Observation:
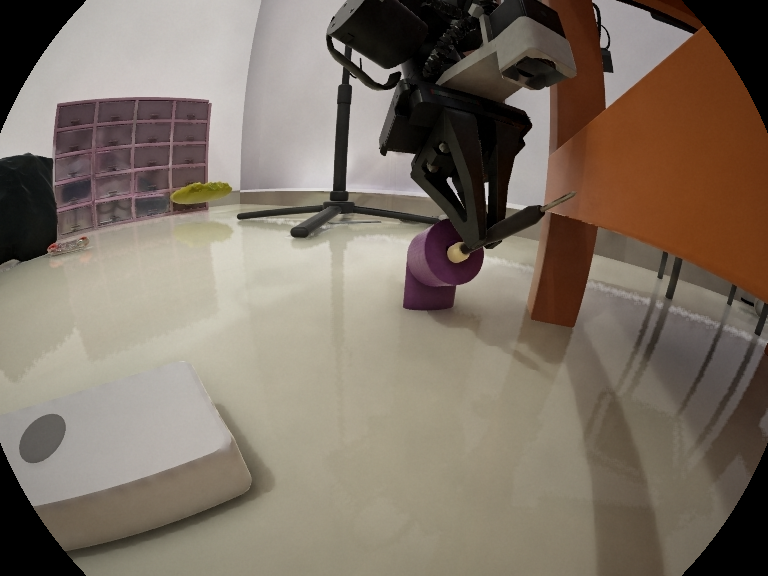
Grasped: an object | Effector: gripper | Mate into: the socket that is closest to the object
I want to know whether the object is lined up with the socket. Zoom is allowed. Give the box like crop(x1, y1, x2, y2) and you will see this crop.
crop(400, 200, 500, 300)
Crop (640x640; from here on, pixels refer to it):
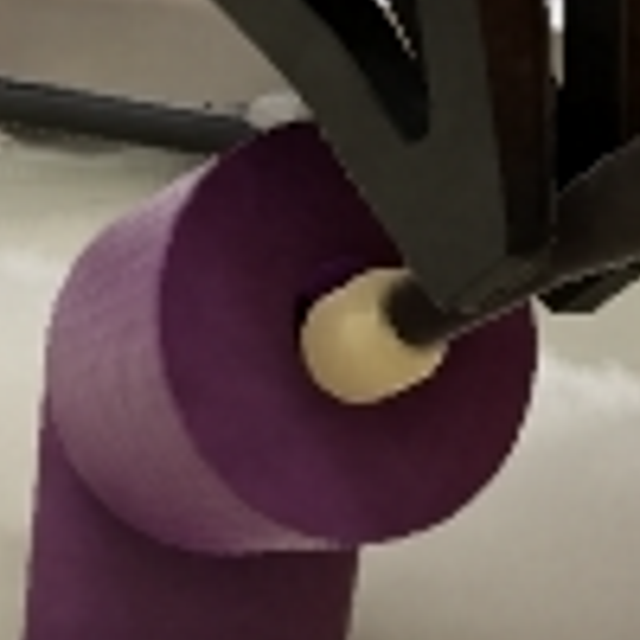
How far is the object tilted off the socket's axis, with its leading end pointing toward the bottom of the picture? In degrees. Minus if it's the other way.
+5.4
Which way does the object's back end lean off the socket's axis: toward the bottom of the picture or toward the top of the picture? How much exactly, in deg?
5.4 degrees up
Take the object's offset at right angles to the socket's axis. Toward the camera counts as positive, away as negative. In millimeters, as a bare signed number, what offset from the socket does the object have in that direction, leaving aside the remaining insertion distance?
2.3
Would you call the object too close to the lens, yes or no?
Yes
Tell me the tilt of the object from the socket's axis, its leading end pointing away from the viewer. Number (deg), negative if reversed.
-3.6
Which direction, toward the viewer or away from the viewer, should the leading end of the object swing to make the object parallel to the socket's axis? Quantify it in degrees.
3.6 degrees away
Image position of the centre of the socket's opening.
(357, 326)
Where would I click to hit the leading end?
(347, 350)
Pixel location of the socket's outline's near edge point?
(296, 345)
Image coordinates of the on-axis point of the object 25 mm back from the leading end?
(461, 291)
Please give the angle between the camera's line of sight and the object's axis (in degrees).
31.2
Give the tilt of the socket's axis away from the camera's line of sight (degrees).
27.7
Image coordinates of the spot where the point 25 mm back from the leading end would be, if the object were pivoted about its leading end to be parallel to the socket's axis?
(456, 318)
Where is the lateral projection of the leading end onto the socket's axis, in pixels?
(359, 326)
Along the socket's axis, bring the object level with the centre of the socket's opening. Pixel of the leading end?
(345, 350)
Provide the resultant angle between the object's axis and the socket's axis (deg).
6.5
